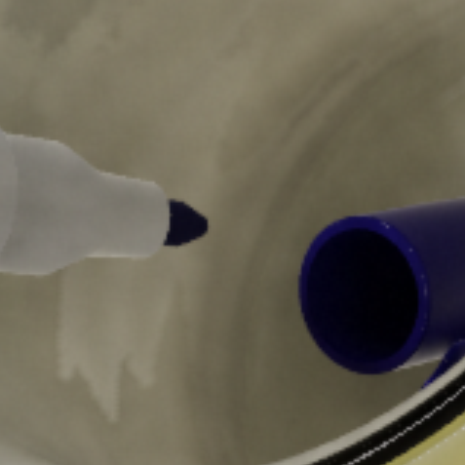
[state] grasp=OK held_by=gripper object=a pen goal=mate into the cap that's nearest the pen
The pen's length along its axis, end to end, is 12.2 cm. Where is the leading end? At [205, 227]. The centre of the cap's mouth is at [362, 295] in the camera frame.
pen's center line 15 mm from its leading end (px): [82, 212]
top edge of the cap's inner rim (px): [348, 229]
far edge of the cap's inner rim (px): [308, 306]
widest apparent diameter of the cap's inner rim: 136 px
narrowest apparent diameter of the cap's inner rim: 110 px
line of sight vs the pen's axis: 49.2 deg
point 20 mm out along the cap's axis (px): [239, 323]
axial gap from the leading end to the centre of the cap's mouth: 13.3 mm
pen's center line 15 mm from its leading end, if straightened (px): [105, 245]
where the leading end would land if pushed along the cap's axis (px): [286, 211]
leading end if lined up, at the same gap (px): [282, 314]
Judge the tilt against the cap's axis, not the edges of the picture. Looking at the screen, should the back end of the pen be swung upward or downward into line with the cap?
downward
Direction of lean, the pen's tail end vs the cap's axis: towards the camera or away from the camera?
away
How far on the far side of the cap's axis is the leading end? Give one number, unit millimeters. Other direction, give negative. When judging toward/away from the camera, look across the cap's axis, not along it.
6.9
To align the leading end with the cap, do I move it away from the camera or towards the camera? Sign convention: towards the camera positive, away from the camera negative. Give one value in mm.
6.9
